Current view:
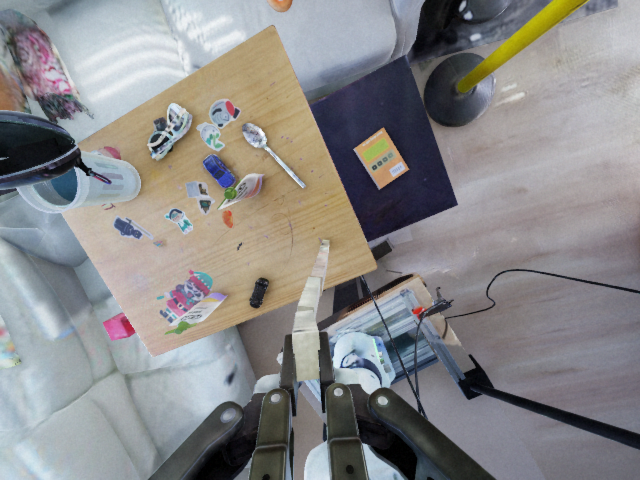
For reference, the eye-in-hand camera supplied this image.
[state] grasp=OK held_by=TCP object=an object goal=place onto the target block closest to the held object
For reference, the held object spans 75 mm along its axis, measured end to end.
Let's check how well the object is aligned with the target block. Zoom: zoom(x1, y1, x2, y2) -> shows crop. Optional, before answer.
zoom(210, 300, 380, 470)
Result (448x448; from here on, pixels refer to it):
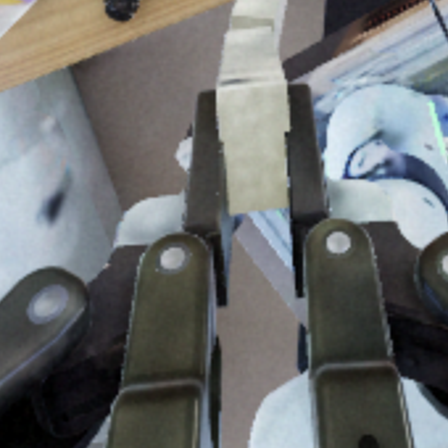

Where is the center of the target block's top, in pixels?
(250, 50)

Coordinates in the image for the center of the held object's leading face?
(251, 67)

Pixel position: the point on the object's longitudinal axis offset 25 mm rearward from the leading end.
(252, 87)

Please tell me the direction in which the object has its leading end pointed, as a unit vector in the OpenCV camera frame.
[-0.08, 0.12, 0.99]

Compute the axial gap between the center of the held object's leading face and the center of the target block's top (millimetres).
7.3

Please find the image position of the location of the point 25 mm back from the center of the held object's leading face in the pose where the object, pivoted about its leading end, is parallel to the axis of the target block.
(239, 115)

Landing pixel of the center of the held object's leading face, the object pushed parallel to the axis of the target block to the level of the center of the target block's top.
(254, 55)

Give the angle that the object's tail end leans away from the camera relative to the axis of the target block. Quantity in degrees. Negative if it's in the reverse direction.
-20

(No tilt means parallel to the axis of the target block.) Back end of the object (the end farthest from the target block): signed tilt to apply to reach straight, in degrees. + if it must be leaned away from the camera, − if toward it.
20°

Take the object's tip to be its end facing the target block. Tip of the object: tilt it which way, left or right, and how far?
4° to the right

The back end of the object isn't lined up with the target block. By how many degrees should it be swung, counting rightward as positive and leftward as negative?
-4°

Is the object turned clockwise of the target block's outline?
No.

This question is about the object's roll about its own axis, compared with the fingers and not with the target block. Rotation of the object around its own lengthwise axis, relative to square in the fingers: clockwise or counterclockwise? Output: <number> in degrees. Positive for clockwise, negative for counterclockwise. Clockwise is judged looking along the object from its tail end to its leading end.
-2
